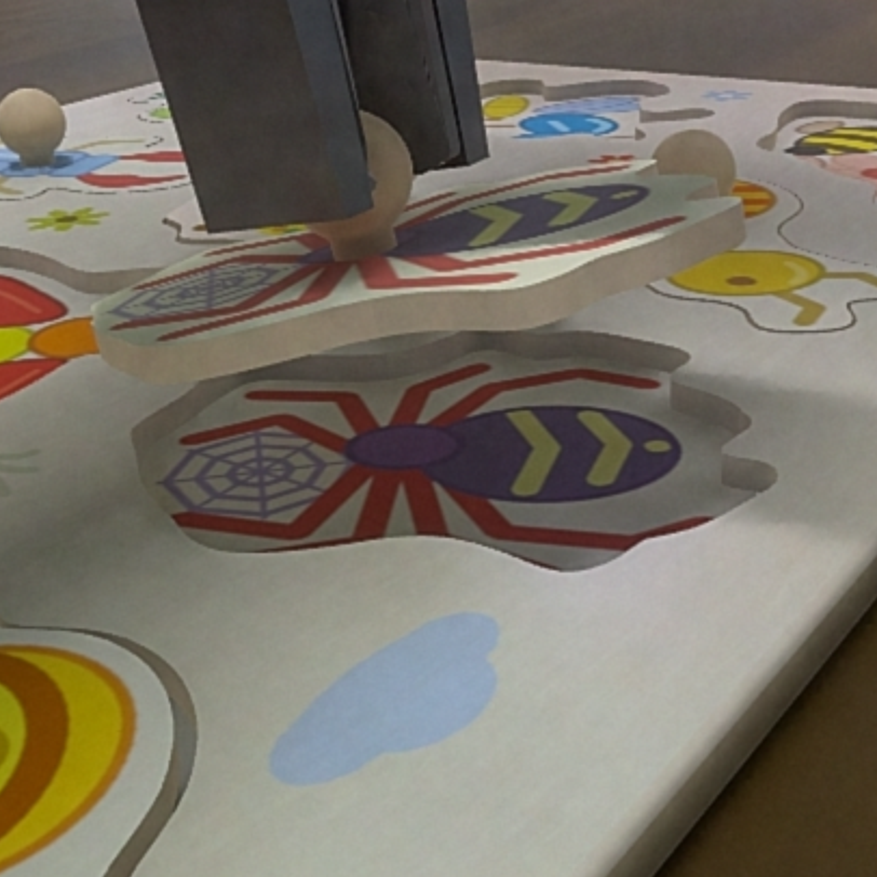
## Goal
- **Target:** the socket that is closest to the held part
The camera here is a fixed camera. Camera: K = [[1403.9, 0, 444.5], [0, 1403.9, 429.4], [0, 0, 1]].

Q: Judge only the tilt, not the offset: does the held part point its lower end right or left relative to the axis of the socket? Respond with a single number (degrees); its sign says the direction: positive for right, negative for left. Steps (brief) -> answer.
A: Lower end at [414, 276]
10 mm back along its center line: [391, 176]
If it were straight, that would be at [408, 176]
The difference has a component of 17.0 px left
At about 10.49 px/mm, that's 17.0 / 10.49 = 1.6 mm
Its rear end leans asin(1.6 / 10) = 9° that way, so its lower end points right
Answer: 9
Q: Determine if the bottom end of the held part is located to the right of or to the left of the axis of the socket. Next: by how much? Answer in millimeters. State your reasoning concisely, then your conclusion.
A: Lower end at [414, 276], socket at [447, 430]
Gap along the axis ≈ 16.5 mm
Pushed straight in, it lands at [423, 430]
Its miss has a component of 23.7 px left
Scale that way ≈ 9.75 px/mm
Offset = 23.7 / 9.75 = 2.4 mm
Answer: Left, 2.4 mm
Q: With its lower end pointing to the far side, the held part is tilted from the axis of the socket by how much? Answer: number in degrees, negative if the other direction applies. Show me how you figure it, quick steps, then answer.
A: If it were straight, the held part would be seen about 72° from end-on
It's seen about 79° from end-on
Its rear end leans 79 - 72 = 7° to the far side, so its lower end points to the near side
Answer: -7
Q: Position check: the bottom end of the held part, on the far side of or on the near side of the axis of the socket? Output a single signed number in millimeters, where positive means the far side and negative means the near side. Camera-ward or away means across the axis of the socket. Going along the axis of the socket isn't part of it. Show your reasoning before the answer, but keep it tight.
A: Lower end at [414, 276], socket at [447, 430]
Gap along the axis ≈ 16.5 mm
Pushed straight in, it lands at [423, 430]
Its miss has a component of 2.0 px to the far side
Scale that way ≈ 4.04 px/mm
Offset = 2.0 / 4.04 = 0.5 mm
Answer: 0.5
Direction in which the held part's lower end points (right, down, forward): [0.21, 0.93, 0.31]
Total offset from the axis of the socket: 2.5 mm
